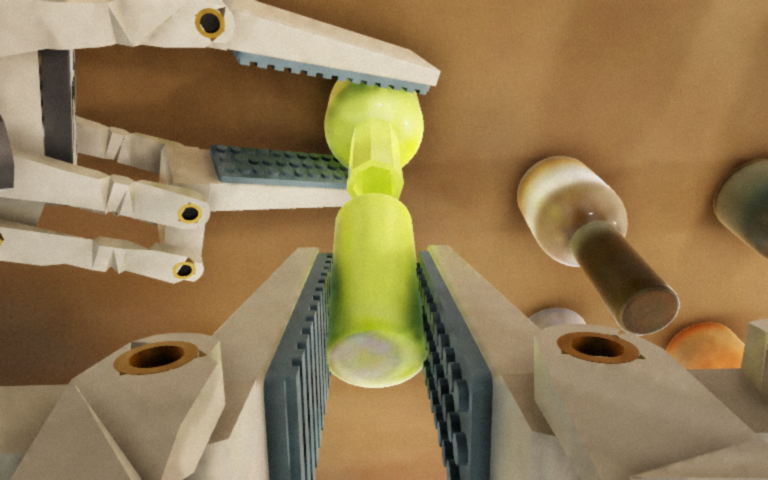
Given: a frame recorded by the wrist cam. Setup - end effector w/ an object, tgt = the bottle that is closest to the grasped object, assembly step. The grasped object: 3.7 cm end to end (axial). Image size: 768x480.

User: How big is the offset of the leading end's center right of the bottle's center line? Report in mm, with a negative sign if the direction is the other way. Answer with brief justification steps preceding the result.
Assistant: Leading end at (373, 222), bottle at (375, 186)
Gap along the axis ≈ 6.4 mm
Pushed straight on, it lands at (373, 209)
Its miss has a component of 2.4 px left
Scale that way ≈ 4.39 px/mm
Offset = 2.4 / 4.39 = 0.5 mm
Answer: -0.5

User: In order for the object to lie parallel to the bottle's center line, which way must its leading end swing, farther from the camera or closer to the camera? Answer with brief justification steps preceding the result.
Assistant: Leading end at (373, 222)
30 mm back along its center line: (375, 328)
If it were straight, that would be at (375, 304)
The difference has a component of 26.1 px farther from the camera
At about 4.64 px/mm, that's 26.1 / 4.64 = 5.6 mm
Its tail end leans asin(5.6 / 30) = 11° that way, so its leading end points closer to the camera
Answer: farther

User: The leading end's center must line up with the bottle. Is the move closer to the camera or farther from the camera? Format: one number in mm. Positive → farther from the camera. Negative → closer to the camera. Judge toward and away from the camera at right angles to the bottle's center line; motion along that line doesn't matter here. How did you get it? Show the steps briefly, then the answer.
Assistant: Leading end at (373, 222), bottle at (375, 186)
Gap along the axis ≈ 6.4 mm
Pushed straight on, it lands at (373, 209)
Its miss has a component of 23.3 px farther from the camera
Scale that way ≈ 4.0 px/mm
Offset = 23.3 / 4.0 = 5.8 mm
Answer: -5.8

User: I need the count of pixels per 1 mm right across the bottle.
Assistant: 4.4

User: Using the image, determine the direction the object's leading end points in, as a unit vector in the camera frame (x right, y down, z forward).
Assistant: [-0.03, -0.65, 0.76]

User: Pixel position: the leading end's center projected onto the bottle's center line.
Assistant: (375, 198)

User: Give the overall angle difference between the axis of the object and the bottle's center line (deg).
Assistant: 11 degrees
